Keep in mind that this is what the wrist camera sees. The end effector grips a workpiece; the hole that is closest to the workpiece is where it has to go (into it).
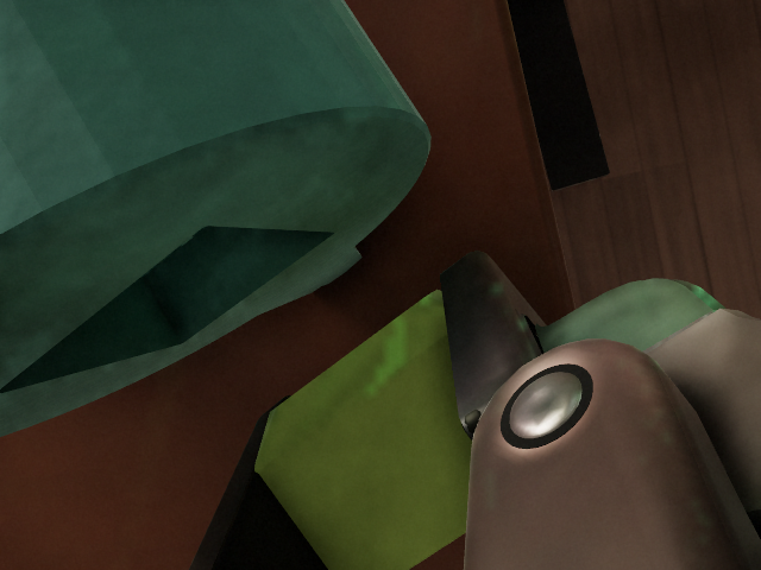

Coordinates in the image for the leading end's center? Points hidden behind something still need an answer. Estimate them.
(360, 345)
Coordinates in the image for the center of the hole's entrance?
(190, 301)
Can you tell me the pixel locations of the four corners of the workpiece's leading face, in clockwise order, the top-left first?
(249, 427), (430, 292), (444, 284), (314, 380)
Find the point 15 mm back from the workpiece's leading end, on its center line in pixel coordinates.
(423, 431)
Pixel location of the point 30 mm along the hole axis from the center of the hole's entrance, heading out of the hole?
(301, 490)
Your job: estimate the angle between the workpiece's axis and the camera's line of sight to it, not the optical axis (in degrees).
90
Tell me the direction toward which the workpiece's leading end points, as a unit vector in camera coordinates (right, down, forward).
[-0.59, -0.80, 0.07]
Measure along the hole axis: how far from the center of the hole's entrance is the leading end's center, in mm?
18 mm
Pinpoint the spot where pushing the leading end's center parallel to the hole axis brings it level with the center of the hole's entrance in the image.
(296, 241)
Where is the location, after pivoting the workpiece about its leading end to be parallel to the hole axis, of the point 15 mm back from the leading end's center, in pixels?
(417, 436)
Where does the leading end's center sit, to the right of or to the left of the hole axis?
right
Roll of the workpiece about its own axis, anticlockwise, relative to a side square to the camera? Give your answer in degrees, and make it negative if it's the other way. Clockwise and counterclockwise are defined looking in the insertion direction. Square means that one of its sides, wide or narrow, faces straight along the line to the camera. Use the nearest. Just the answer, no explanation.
14
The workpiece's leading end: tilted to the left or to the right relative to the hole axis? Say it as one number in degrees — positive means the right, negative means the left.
-5
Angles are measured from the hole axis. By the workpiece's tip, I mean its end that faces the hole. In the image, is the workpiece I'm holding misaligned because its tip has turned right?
No
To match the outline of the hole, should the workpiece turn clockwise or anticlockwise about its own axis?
anticlockwise
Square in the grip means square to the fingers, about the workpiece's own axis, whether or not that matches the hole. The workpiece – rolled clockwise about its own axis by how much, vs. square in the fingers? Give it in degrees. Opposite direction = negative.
7
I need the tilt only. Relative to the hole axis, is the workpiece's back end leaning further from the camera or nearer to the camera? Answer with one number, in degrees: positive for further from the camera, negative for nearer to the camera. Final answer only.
0
